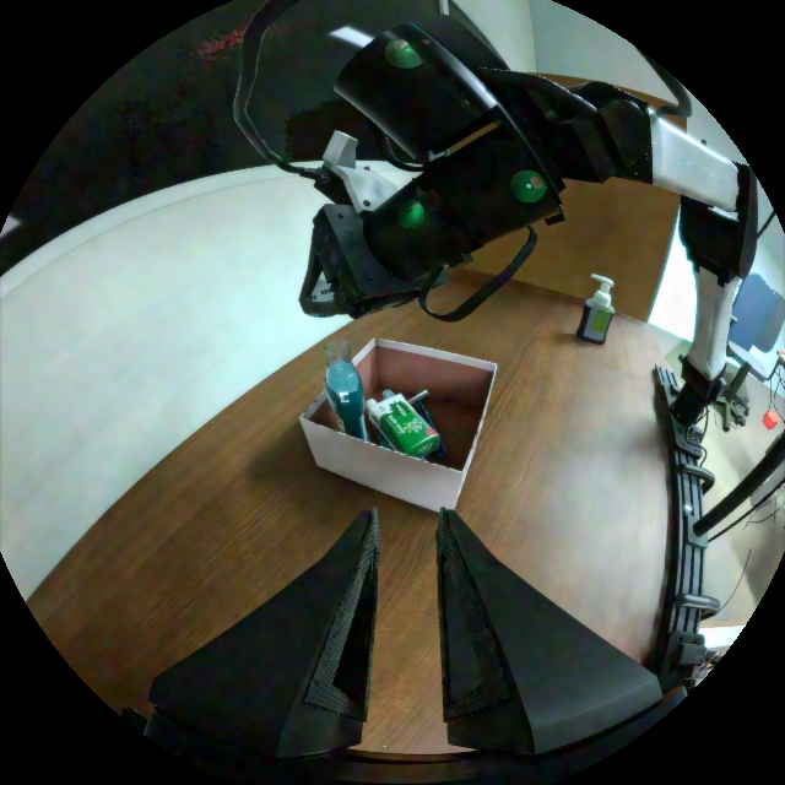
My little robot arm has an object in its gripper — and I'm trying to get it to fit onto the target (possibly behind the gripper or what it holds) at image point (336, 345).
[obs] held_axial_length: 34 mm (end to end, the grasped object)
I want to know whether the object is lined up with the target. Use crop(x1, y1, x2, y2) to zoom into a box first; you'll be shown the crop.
crop(250, 260, 400, 410)
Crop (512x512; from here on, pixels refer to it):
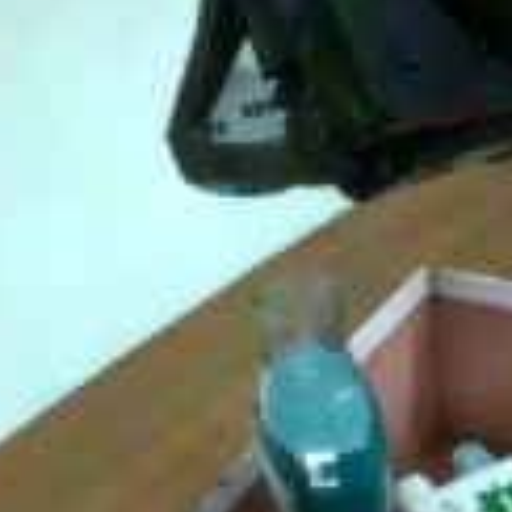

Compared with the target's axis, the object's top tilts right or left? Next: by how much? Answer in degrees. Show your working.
Leading end at [243, 178]
30 mm back along its center line: [248, 69]
If it were straight, that would be at [226, 73]
The difference has a component of 22.5 px right
At about 3.93 px/mm, that's 22.5 / 3.93 = 5.7 mm
Its top leans asin(5.7 / 30) = 11° that way, so its leading end points left
=> right, 11°

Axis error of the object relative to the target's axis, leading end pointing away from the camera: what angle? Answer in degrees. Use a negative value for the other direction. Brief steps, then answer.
If it were straight, the object would be seen about 67° from end-on
It's seen about 72° from end-on
Its top leans 72 - 67 = 5° away from the camera, so its leading end points towards the camera
=> -5

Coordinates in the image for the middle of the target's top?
[296, 291]

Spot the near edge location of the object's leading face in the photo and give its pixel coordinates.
[247, 198]

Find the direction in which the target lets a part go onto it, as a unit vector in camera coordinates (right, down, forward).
[0.04, 0.76, 0.65]

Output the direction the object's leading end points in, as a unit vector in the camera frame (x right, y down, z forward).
[-0.13, 0.83, 0.54]

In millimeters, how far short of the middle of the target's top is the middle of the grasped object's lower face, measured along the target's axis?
39.0 mm

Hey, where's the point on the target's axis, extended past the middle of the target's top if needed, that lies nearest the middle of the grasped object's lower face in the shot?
[276, 168]

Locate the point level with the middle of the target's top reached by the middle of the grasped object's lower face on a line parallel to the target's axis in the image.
[266, 302]
